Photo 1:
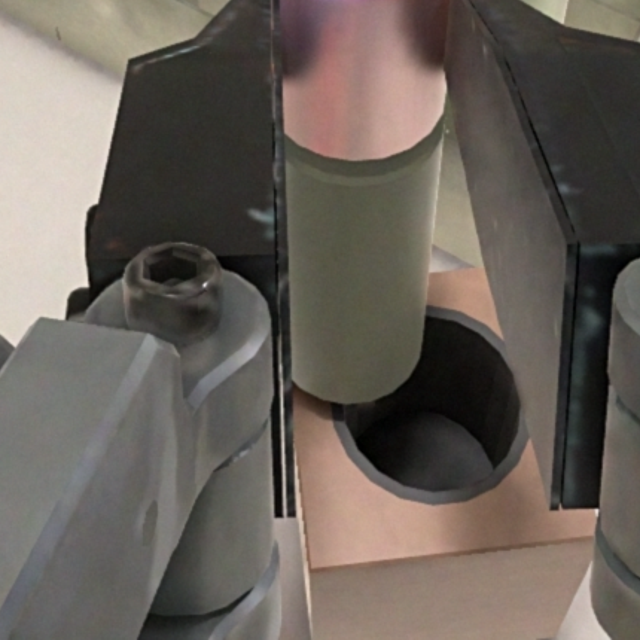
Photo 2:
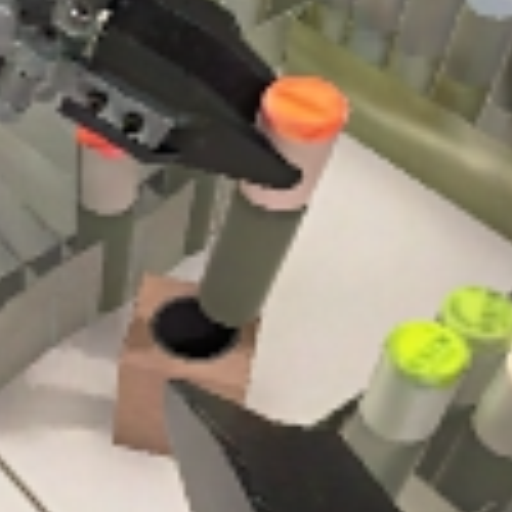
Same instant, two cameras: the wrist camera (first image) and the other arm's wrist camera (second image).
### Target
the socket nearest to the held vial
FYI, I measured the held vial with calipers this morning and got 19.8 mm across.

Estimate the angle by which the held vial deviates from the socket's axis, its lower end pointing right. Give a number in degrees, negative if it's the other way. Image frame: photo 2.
-6
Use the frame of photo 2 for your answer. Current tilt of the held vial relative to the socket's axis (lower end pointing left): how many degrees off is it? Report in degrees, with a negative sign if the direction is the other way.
6
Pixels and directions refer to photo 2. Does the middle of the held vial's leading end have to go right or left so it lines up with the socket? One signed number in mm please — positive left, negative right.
8.4
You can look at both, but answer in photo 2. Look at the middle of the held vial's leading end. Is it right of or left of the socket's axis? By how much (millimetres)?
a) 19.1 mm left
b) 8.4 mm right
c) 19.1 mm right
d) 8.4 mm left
b
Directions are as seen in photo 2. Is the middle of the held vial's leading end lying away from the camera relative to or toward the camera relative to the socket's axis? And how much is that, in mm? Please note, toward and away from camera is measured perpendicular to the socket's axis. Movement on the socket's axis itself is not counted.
9.8 mm away
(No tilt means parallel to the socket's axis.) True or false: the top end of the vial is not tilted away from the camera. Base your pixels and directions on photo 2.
True
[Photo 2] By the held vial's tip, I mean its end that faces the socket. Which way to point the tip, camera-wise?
Toward the camera.
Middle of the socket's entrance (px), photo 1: [430, 399]
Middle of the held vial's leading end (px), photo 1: [346, 341]
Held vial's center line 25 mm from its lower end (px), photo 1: [350, 230]
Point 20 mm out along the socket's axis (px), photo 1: [439, 333]
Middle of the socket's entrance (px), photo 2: [194, 327]
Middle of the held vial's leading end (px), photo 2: [228, 302]
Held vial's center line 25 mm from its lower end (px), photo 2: [250, 248]
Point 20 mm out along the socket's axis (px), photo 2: [202, 283]
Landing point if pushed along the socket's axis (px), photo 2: [227, 308]
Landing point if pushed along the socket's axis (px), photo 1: [346, 349]
